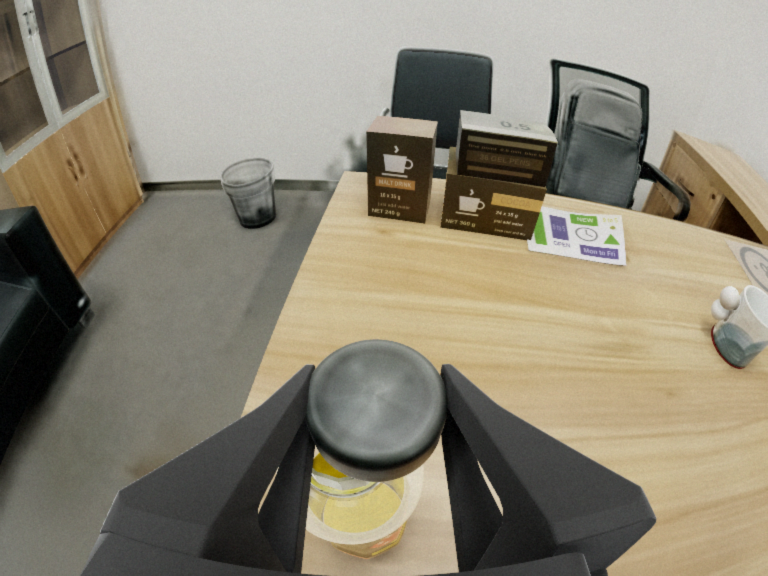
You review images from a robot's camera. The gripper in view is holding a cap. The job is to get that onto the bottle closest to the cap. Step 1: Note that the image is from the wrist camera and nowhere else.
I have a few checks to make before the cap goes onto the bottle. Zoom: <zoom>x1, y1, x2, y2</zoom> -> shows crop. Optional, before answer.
<zoom>240, 310, 500, 570</zoom>
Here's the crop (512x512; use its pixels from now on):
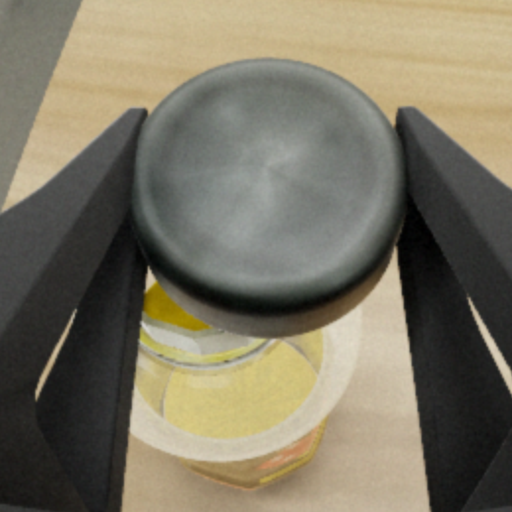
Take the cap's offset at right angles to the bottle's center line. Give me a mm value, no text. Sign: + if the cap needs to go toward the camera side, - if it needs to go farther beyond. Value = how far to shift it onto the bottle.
-3.6
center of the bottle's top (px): (200, 246)
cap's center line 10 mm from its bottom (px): (267, 189)
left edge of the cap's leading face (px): (139, 230)
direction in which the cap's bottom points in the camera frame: [0.00, 0.68, 0.73]
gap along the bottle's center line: 0.0191 m
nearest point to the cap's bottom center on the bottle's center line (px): (189, 205)
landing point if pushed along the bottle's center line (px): (269, 255)
